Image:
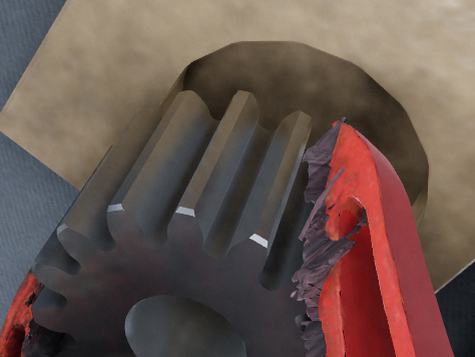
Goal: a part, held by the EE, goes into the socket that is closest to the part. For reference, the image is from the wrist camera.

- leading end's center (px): (240, 209)
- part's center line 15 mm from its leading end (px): (209, 282)
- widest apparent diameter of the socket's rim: 284 px
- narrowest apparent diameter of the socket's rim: 227 px
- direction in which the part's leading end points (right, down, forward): [0.28, -0.46, 0.84]
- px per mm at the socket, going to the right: 6.5
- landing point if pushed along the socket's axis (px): (258, 172)
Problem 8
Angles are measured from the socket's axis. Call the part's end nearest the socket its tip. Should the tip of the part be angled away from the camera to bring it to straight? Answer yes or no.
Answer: yes
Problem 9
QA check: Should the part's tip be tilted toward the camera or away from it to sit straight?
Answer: The tip should be tilted 2° away from the camera.
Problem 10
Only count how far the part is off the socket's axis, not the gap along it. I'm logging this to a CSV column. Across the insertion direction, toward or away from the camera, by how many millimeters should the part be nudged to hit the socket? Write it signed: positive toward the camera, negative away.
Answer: 3
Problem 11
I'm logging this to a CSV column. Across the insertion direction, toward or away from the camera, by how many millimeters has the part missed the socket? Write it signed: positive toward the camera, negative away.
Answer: -3
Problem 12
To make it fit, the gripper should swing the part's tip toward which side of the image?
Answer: Right
